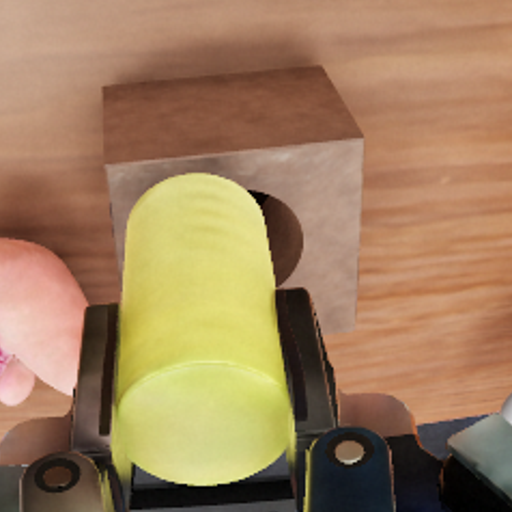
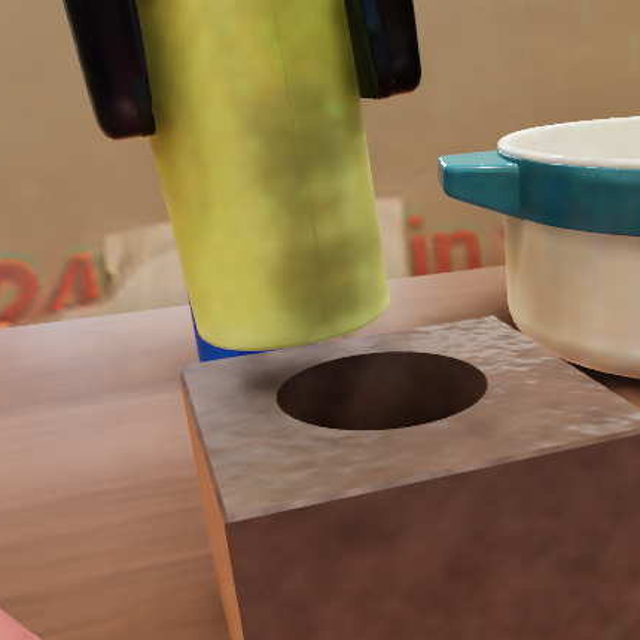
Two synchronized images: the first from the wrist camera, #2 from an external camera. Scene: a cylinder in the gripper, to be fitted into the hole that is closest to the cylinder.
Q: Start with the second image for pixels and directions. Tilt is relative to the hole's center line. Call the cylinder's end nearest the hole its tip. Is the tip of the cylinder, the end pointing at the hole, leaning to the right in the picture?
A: Yes
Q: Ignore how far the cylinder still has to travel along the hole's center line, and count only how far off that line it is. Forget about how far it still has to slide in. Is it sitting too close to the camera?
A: No
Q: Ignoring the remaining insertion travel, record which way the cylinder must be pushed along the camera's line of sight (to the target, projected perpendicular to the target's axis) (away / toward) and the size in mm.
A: Toward, 9.7 mm
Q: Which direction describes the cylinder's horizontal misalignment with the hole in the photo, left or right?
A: Left
